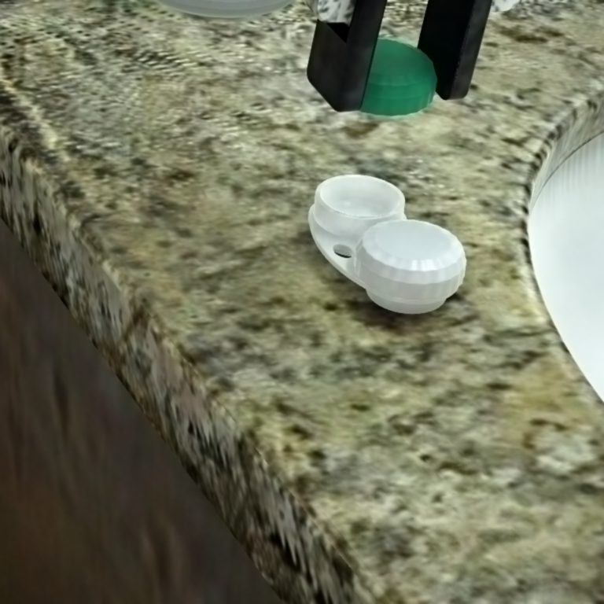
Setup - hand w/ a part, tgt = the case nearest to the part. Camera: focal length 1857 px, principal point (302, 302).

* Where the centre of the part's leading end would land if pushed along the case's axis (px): (366, 203)
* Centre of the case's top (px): (360, 195)
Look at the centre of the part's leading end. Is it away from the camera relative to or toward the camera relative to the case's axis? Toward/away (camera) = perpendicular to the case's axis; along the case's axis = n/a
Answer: Toward
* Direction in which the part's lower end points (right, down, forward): [-0.11, 0.81, 0.57]
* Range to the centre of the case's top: 55.6 cm
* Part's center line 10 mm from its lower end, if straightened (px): (382, 56)
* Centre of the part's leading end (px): (379, 88)
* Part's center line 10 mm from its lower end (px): (383, 57)
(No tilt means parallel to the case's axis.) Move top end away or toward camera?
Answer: away
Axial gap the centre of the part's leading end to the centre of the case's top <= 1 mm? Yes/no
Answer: No
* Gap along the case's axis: 37.7 mm
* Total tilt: 3 deg
